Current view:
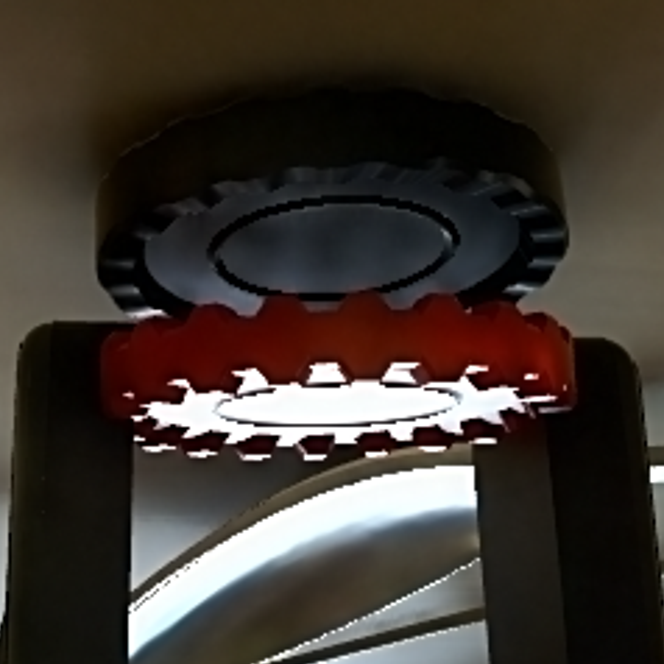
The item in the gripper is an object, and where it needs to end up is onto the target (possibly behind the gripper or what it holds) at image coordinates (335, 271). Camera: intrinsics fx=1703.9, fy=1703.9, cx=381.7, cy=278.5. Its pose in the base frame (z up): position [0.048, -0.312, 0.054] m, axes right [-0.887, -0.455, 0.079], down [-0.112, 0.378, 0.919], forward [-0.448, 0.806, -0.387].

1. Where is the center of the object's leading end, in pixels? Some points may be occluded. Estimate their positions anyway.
(334, 346)

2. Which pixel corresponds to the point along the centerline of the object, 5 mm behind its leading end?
(337, 419)

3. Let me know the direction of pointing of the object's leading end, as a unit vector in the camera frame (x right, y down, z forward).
[-0.04, -0.97, 0.24]

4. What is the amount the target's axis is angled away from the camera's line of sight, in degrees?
66.9°

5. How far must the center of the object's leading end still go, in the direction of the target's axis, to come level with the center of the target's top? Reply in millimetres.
4.7 mm

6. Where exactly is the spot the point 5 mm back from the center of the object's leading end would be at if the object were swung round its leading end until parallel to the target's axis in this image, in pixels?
(339, 416)

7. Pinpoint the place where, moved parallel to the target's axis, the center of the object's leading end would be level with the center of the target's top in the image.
(329, 282)

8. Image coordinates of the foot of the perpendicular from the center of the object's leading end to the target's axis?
(339, 336)

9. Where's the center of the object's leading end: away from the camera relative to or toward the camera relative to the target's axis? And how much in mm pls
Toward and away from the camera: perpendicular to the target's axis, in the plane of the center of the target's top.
away, 1.7 mm

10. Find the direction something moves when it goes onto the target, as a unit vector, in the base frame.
[0.00, 0.00, -1.00]

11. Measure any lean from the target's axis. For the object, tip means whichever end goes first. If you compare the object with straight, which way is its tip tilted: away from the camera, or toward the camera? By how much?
Toward the camera, 8.8 degrees

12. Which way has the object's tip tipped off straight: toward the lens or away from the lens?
Toward the lens, by 8.8°.

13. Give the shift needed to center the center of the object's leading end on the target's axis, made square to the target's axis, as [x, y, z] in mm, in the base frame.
[0.4, -1.7, 0.0]

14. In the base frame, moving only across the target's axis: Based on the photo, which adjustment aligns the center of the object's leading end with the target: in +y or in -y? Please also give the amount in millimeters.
-y, 1.7 mm

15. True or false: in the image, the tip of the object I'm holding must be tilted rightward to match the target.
False

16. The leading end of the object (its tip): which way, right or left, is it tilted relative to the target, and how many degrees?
Right, 2.0°
